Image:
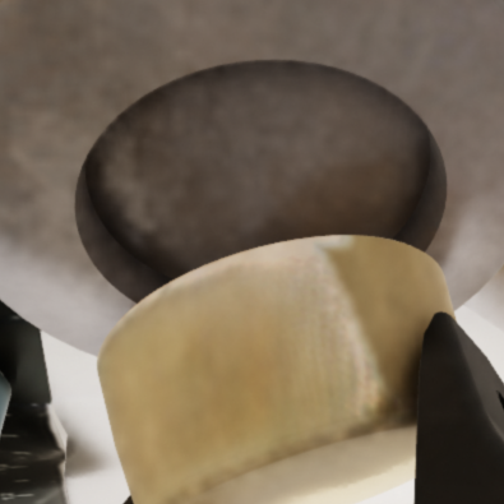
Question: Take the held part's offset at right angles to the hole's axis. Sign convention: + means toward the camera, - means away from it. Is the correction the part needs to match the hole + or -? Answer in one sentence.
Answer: The correction is +.
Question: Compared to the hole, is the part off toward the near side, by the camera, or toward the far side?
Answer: Toward the far side, 16.4 mm.
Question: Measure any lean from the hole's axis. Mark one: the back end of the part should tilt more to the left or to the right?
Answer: left
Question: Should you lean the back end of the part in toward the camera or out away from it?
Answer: toward
